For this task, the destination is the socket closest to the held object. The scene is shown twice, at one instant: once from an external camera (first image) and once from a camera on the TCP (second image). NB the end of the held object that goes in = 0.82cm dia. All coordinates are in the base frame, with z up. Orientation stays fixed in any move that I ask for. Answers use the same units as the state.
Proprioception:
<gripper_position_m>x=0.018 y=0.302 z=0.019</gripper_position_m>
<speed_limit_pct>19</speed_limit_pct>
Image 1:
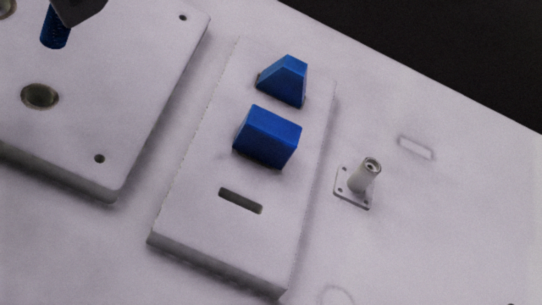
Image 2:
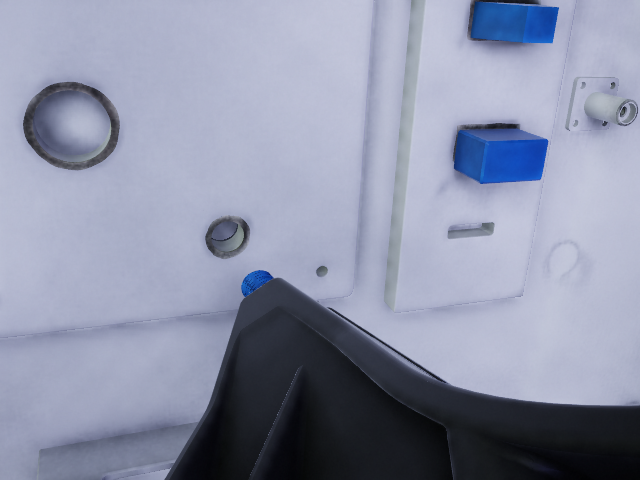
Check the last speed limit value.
19%
